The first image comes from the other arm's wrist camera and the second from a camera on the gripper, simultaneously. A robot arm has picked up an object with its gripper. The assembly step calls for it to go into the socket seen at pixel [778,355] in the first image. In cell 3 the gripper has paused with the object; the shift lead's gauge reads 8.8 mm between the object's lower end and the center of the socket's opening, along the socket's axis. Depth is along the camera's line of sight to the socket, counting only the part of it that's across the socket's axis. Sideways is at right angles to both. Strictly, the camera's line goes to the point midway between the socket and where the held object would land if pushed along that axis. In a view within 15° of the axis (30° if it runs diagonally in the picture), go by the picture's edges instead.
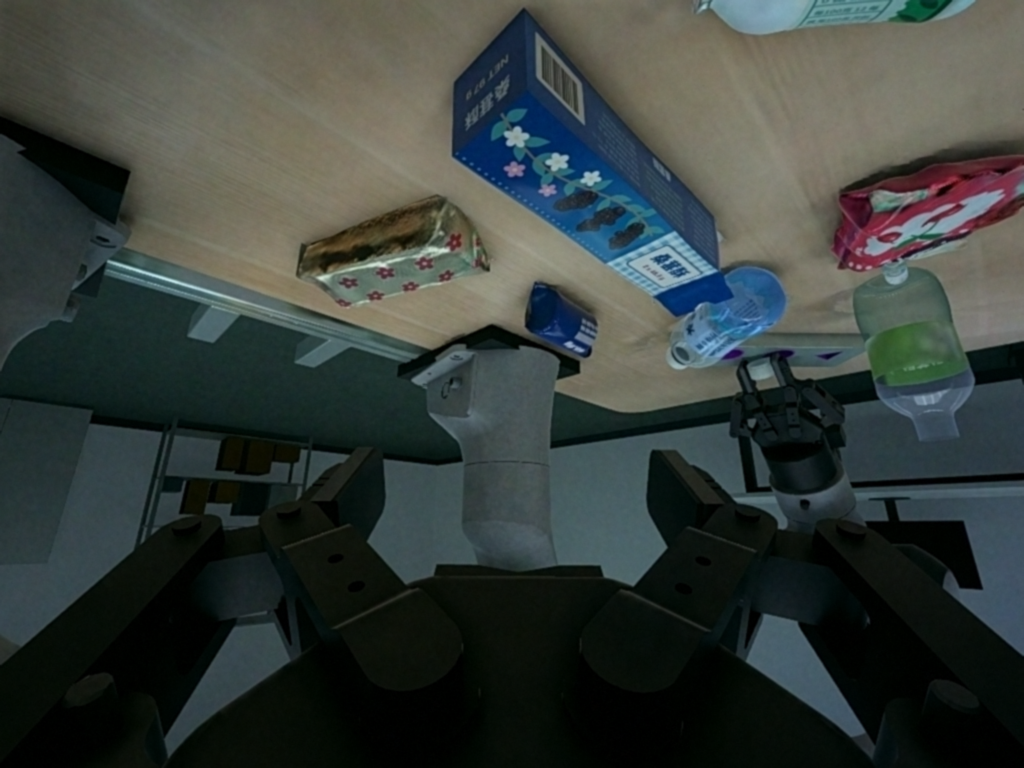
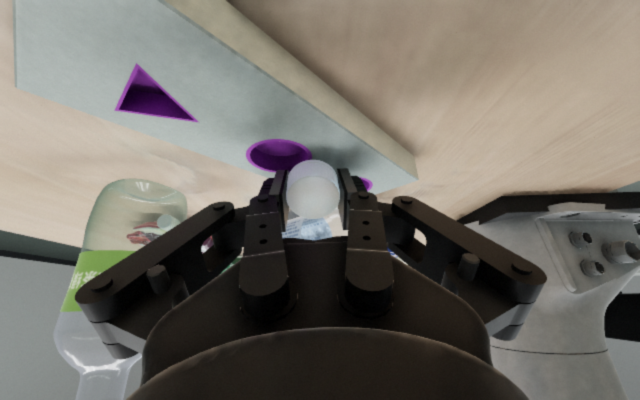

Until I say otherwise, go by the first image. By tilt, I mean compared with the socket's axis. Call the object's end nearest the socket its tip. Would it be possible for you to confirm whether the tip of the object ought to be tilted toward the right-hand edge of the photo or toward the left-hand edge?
It ought to be tilted toward the right-hand edge.
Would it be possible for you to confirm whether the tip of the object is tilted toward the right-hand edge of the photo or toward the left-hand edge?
It is tilted toward the left-hand edge.
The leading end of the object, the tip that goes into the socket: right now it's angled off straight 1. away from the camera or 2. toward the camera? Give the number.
2
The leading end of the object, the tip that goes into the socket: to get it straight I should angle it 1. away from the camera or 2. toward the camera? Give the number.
1
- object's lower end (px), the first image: [759, 362]
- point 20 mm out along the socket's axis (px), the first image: [781, 370]
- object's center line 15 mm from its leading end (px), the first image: [763, 373]
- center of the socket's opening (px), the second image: [279, 157]
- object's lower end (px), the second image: [312, 182]
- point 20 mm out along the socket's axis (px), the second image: [279, 190]
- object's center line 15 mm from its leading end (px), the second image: [313, 195]
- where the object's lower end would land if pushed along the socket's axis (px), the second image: [312, 169]
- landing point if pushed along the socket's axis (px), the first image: [758, 355]
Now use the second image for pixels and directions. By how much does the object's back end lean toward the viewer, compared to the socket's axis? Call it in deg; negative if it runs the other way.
34
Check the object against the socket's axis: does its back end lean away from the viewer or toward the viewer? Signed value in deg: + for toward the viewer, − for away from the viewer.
34
